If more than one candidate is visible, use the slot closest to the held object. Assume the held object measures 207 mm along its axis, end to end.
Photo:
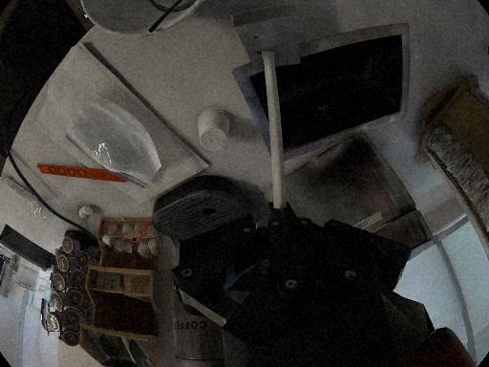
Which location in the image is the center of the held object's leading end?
[267, 51]
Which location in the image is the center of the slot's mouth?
[261, 52]
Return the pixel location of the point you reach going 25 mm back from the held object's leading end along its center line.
[270, 71]
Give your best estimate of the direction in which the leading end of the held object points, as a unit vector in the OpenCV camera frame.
[-0.04, -1.00, 0.08]
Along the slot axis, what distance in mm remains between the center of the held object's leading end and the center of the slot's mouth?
2.3 mm
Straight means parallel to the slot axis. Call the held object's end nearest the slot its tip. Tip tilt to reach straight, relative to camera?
4° toward the camera.
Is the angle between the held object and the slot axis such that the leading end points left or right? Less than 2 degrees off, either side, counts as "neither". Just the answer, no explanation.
neither
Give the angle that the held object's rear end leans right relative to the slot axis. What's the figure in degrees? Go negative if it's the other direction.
-1
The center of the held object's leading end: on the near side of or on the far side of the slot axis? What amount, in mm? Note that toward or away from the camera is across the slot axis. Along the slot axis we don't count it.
3.4 mm to the near side
